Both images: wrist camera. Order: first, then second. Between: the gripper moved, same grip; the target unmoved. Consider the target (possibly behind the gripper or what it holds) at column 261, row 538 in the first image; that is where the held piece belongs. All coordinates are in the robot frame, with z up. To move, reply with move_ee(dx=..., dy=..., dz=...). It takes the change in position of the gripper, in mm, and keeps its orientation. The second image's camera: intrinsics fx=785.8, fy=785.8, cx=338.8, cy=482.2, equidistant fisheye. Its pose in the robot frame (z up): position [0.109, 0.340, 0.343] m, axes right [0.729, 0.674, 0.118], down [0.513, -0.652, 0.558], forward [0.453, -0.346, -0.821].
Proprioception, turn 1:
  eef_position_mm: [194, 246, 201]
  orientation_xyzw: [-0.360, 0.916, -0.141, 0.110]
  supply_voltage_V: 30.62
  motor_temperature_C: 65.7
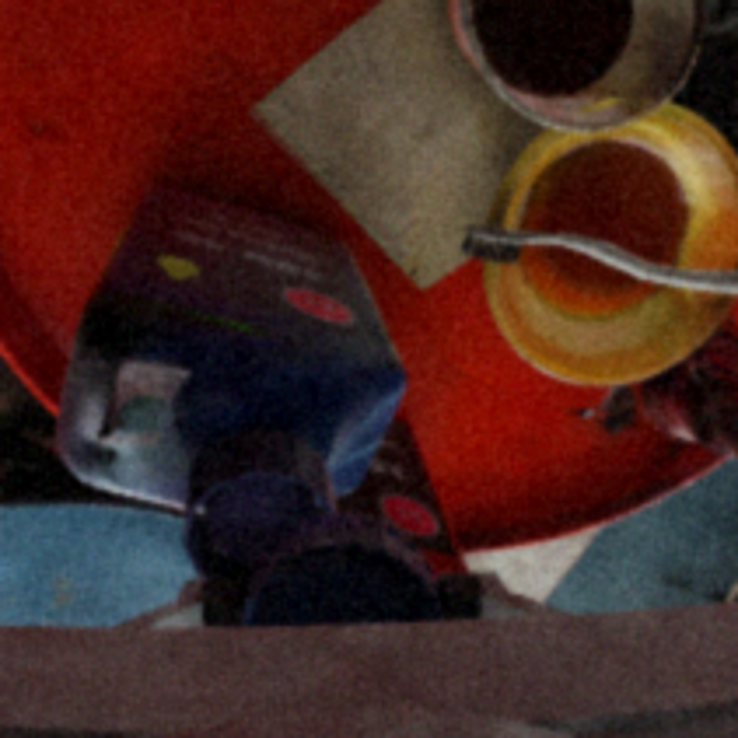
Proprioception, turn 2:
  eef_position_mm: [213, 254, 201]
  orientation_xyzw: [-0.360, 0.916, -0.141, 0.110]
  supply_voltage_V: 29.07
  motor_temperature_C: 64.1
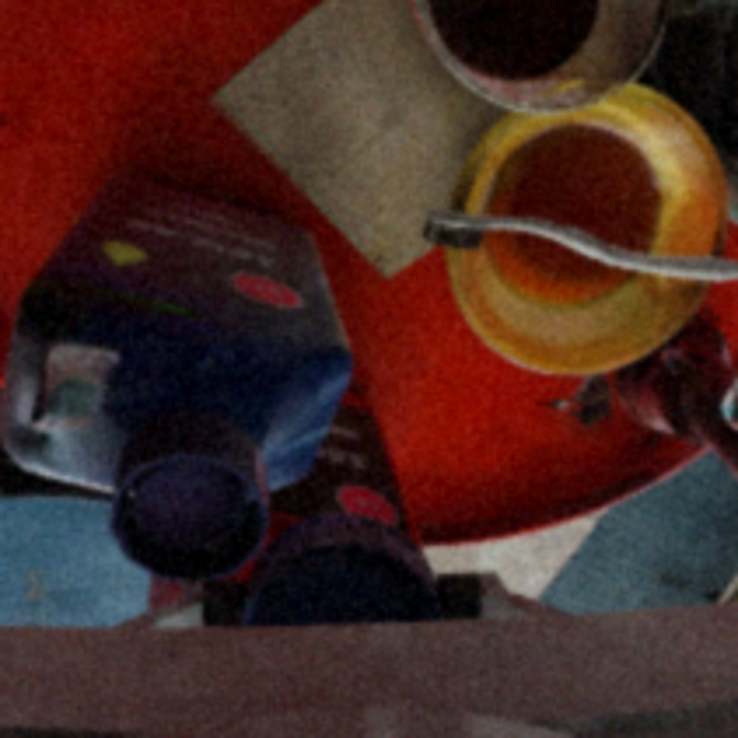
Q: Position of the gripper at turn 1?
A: [194, 246, 201]

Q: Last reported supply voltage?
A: 29.07 V
